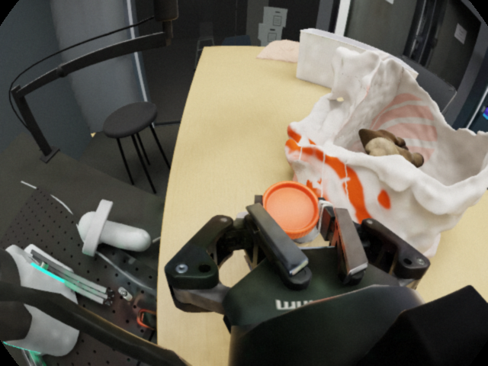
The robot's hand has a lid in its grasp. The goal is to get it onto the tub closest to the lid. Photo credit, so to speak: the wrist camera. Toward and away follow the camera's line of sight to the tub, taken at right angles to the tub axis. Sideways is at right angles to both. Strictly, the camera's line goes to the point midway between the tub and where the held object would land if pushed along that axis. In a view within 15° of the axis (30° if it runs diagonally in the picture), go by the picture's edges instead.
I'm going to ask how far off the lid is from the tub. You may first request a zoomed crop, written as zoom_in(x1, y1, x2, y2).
zoom_in(210, 160, 350, 300)
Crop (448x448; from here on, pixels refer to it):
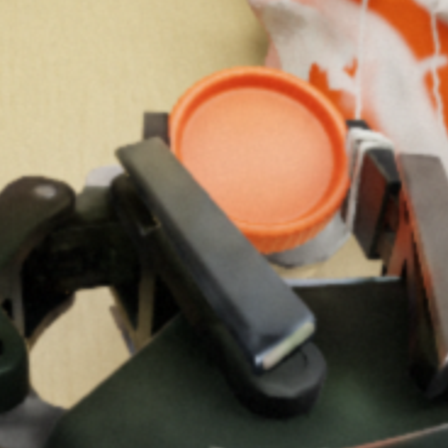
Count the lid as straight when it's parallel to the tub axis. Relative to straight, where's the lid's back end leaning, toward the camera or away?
It's leaning toward the camera.
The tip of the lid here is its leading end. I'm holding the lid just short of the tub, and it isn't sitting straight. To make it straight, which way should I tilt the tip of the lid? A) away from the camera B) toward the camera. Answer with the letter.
B
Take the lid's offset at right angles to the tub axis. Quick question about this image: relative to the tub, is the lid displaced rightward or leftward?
It's displaced leftward.
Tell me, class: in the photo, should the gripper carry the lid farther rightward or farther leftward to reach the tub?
It should carry it farther rightward.
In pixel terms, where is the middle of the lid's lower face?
(254, 163)
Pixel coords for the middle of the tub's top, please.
(284, 197)
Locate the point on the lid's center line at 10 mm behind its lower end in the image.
(261, 144)
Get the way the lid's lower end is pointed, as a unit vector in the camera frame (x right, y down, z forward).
[0.01, 0.59, 0.81]
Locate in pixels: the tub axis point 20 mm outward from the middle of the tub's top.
(304, 160)
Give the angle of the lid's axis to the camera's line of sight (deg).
30
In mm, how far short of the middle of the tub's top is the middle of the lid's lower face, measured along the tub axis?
17.4 mm
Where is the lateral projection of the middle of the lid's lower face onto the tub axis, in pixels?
(301, 165)
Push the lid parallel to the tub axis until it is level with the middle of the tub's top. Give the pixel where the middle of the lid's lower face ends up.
(241, 195)
